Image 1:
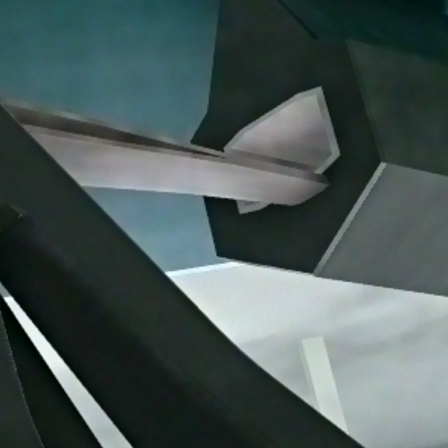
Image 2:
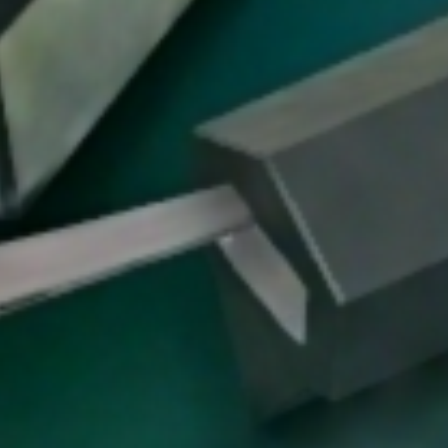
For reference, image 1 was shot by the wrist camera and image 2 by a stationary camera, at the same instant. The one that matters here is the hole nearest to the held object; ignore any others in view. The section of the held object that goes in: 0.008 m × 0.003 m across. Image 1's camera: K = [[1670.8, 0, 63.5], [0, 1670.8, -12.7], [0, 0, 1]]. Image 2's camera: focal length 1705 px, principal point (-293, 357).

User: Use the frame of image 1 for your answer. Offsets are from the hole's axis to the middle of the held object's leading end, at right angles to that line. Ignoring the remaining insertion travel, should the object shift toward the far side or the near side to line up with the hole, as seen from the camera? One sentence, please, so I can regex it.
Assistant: It should shift toward the far side.

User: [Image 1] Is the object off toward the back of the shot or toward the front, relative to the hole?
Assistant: Toward the front

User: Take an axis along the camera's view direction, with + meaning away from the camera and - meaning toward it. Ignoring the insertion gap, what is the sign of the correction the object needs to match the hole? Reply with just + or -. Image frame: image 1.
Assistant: +

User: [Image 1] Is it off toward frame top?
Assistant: No

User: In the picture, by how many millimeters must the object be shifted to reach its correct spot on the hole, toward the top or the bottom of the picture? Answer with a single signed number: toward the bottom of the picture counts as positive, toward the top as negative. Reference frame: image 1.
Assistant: -3.5 mm

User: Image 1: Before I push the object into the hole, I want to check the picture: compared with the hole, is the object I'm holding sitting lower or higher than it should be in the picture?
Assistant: lower

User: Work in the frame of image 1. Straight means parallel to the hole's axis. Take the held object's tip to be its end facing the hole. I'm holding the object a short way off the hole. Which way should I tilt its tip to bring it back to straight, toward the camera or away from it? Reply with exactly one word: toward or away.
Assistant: toward
